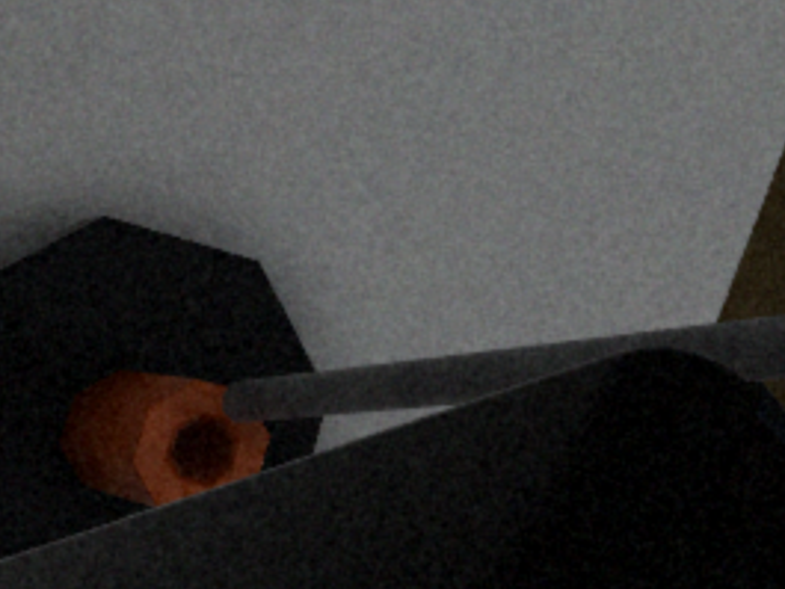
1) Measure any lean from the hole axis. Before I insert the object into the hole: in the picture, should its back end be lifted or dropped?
Dropped
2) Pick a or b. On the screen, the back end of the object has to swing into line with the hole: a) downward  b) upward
a
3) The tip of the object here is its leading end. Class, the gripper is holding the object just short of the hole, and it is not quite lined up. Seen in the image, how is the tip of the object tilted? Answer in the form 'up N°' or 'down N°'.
down 6°
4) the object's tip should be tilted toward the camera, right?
no
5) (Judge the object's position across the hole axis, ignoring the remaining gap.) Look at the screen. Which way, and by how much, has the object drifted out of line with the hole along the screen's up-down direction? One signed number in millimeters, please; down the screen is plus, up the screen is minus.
-7.6 mm
